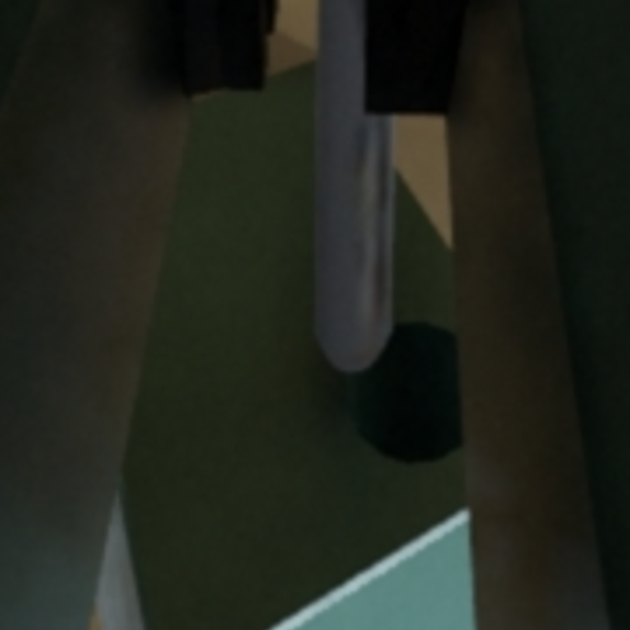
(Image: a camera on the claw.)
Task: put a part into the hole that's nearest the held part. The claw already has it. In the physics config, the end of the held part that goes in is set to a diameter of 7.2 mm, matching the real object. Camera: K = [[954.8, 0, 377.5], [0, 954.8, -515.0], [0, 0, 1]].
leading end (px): (352, 345)
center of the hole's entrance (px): (415, 387)
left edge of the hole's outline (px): (345, 393)
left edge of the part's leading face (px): (317, 346)
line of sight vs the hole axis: 43 degrees
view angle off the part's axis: 44 degrees
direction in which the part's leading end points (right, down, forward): [-0.01, 1.00, 0.07]
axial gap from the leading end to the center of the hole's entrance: 1.8 mm
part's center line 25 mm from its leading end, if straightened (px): (339, 89)

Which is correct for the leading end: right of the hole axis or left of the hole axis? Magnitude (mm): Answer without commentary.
left, 5.6 mm

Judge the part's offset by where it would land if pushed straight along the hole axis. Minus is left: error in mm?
-5.6 mm

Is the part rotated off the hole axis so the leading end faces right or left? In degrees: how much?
left, 3 degrees

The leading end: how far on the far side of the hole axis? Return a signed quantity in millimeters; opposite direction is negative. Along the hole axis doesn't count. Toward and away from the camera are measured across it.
2.7

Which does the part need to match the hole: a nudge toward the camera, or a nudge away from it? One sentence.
It needs a nudge toward the camera.
